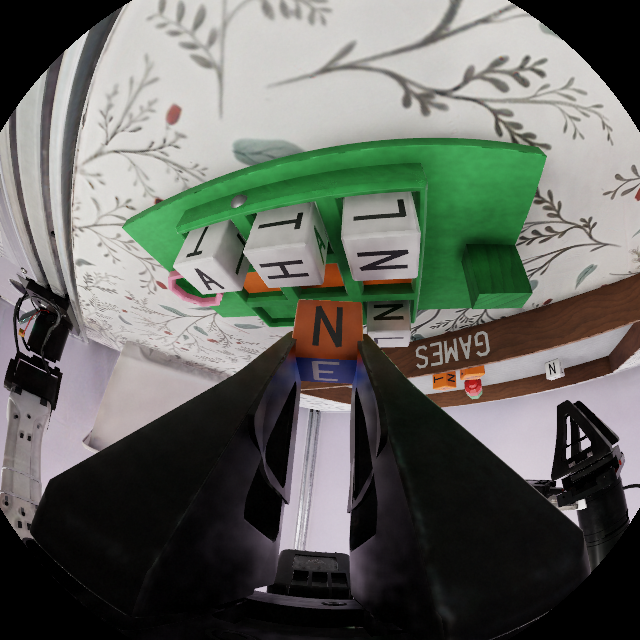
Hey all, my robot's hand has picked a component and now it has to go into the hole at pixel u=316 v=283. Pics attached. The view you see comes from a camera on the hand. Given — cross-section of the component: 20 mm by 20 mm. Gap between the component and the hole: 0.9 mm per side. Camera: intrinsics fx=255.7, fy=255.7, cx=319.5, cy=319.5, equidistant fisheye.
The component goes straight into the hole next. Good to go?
No. Swing the component's tail end 9.5 degrees away from the camera, pivoting on its leading end. Roll it 13.3 degrees counterclockwise, as seen from its tail end. Shift the component 6 mm left and 13 mm away from the camera. Then slide it straight in.
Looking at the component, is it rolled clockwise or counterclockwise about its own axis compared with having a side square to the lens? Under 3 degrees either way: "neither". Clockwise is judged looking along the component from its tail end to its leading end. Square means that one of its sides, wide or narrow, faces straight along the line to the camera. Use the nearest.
neither
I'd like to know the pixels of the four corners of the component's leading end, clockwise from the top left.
(297, 297), (362, 299), (356, 334), (302, 331)
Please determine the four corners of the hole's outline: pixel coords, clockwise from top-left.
(280, 269), (337, 263), (348, 296), (299, 298)
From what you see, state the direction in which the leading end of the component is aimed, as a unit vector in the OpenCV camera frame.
[0.07, -0.82, 0.57]
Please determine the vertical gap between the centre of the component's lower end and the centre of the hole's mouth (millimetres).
21 mm
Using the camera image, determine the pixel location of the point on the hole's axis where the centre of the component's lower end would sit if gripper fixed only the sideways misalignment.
(310, 329)
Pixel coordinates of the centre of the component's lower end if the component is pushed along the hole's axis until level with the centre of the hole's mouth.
(334, 267)
